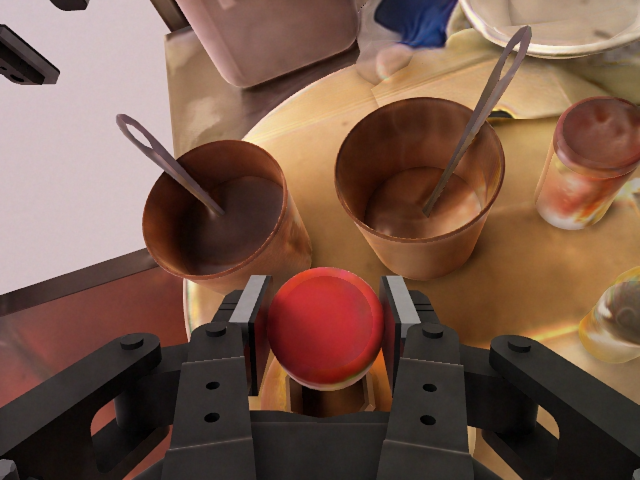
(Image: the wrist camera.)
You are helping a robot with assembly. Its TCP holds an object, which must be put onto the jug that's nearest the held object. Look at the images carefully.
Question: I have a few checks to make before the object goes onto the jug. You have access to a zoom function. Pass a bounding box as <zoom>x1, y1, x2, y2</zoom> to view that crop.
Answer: <zoom>140, 140, 480, 480</zoom>
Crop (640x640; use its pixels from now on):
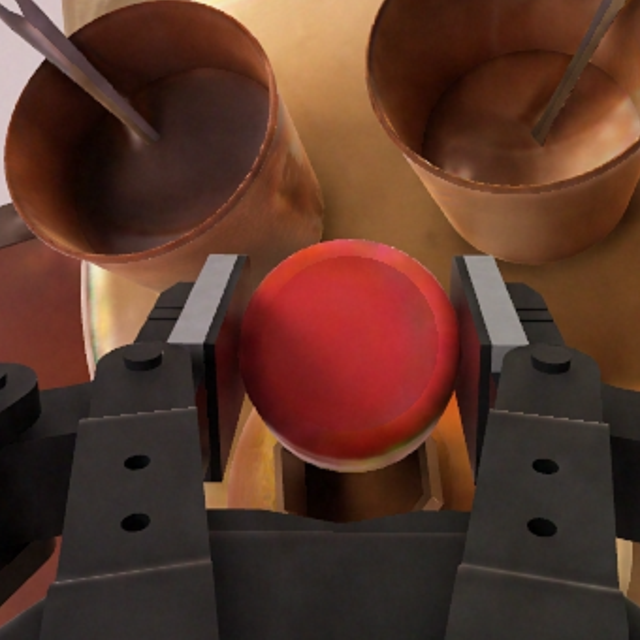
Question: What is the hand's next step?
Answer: Swing the object's back end 12.5° left, pivoting on its leading end. Shift the object 1.9 mm left and 16.8 mm down in the image. Then guide it straight on.
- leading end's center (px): [351, 368]
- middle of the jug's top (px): [350, 471]
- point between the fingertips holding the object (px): [350, 319]
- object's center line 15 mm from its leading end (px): [350, 349]
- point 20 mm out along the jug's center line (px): [321, 457]
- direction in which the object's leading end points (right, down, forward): [0.02, 0.39, 0.92]
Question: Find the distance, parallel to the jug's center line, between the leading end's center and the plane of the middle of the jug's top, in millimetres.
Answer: Hard to tell from nearly end-on: about 2 to 19 mm. A look from the side would help.
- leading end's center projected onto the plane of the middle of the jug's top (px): [359, 376]
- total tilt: 12.5°
